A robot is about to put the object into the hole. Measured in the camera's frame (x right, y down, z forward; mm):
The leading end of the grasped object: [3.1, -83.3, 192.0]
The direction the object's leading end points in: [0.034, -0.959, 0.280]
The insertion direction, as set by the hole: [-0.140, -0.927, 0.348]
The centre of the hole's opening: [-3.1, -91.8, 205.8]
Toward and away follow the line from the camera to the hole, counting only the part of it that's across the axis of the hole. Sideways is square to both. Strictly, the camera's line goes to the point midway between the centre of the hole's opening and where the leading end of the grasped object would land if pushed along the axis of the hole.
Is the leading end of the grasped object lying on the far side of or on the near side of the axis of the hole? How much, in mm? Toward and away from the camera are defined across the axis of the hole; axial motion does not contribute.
near side, 9.3 mm

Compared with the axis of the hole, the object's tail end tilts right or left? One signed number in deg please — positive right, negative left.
-10

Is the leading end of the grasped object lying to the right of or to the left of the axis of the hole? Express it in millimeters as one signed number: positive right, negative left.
5.6
